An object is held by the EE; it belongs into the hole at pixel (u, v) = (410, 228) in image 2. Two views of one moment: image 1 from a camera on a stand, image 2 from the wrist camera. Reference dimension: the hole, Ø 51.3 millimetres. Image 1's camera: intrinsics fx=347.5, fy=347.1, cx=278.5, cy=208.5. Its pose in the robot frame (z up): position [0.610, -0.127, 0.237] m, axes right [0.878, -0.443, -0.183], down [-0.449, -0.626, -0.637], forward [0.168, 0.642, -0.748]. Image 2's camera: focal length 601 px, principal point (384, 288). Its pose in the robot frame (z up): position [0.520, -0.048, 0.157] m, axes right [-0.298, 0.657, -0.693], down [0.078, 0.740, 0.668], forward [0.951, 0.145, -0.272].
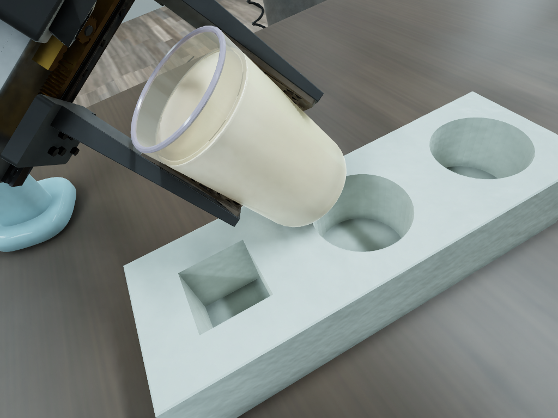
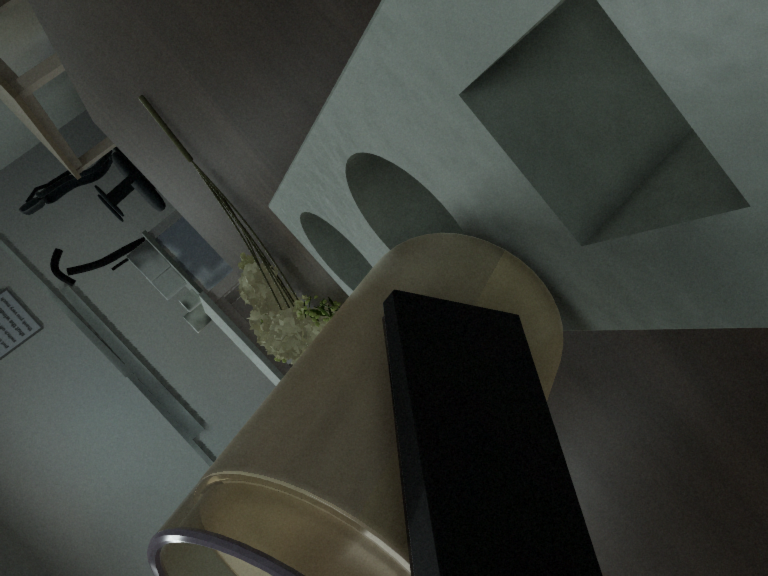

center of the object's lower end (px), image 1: (304, 183)
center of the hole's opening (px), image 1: (360, 209)
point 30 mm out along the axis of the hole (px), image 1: (360, 167)
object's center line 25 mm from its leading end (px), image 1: (275, 161)
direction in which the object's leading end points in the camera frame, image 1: [0.61, 0.35, 0.71]
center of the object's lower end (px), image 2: (463, 315)
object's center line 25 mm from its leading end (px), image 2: (425, 383)
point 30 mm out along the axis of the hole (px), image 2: (333, 301)
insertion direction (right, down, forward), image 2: [0.69, -0.67, 0.27]
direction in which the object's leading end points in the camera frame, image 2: [0.43, -0.57, 0.70]
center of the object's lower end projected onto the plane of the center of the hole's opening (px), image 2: (493, 284)
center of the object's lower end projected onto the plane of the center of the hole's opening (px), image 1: (307, 197)

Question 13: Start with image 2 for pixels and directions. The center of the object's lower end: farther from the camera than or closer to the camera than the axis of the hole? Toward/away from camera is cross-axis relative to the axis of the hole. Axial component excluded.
closer

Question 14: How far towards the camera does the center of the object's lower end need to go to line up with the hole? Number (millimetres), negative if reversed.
-13.5

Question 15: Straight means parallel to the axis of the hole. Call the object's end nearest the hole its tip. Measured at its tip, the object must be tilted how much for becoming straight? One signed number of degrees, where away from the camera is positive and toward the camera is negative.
-29.0°

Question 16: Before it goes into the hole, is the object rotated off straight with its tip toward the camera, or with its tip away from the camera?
It's rotated with its tip away from the camera.

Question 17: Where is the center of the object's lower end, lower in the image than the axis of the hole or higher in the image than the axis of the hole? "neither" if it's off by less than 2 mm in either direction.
lower

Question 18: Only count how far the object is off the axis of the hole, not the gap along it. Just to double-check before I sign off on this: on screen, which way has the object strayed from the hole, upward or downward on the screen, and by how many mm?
Downward, 26.3 mm

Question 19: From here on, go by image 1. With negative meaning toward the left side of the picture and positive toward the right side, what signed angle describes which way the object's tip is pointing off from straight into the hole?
+27.0°

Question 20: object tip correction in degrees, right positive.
-27.0

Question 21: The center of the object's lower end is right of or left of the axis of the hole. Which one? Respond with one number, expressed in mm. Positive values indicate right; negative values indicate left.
-27.0
